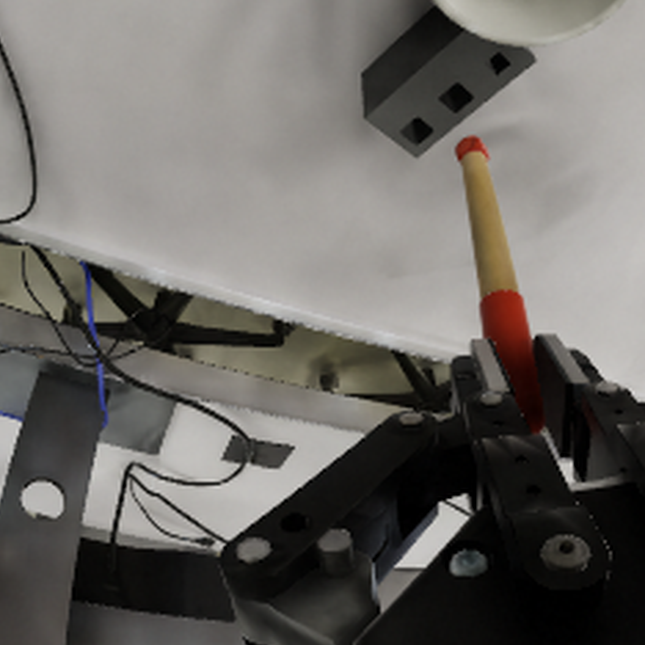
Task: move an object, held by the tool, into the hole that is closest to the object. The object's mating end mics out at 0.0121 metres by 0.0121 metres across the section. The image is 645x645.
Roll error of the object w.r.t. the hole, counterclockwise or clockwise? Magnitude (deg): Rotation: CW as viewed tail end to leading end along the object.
Unclear from this view: somewhere between 26° clockwise and 5° counterclockwise. A closer look or another angle would help.
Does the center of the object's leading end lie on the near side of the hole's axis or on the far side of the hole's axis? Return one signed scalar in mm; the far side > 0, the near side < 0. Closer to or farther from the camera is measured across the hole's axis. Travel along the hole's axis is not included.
7.7
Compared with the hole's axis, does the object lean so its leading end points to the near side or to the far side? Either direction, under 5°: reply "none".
none
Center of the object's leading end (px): (470, 144)
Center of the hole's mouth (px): (456, 98)
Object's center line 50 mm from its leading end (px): (486, 225)
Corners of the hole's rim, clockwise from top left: (437, 98), (457, 81), (475, 97), (455, 114)
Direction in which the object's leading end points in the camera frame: [-0.04, -0.76, 0.64]
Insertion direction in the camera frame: [-0.09, -0.74, 0.67]
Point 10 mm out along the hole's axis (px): (459, 109)
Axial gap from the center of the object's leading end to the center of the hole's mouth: 27.8 mm
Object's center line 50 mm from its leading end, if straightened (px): (493, 221)
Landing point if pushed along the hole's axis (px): (460, 111)
